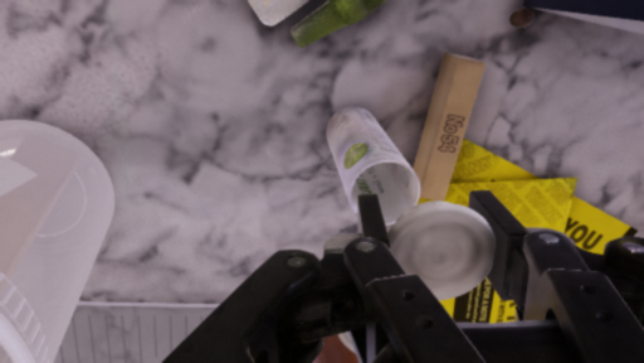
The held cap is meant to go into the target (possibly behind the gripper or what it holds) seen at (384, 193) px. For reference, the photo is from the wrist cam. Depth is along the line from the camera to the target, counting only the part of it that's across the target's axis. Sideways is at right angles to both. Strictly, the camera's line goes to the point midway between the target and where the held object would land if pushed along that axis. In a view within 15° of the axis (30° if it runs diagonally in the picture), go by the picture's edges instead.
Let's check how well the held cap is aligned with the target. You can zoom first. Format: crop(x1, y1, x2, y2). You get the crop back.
crop(290, 80, 490, 280)
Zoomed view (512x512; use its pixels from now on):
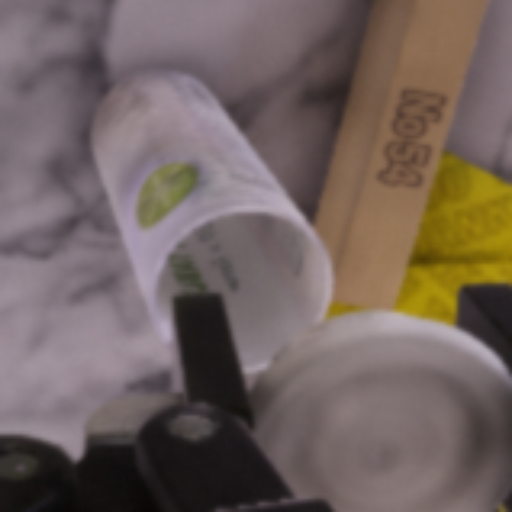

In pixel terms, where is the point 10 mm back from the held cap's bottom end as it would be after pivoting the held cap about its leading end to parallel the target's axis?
(388, 447)

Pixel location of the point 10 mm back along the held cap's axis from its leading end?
(380, 451)

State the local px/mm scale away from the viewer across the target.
5.5

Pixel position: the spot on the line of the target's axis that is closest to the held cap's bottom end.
(314, 431)

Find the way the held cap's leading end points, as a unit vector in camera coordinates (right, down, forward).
[-0.01, -0.45, 0.89]

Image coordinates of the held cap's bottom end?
(362, 404)

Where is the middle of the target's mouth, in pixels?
(241, 292)

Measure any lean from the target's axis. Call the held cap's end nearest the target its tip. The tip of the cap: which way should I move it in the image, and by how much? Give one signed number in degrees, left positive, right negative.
6°

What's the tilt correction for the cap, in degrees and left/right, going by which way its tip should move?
6° left

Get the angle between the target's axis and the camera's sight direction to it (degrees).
29°

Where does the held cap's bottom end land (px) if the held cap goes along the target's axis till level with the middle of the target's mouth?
(279, 269)
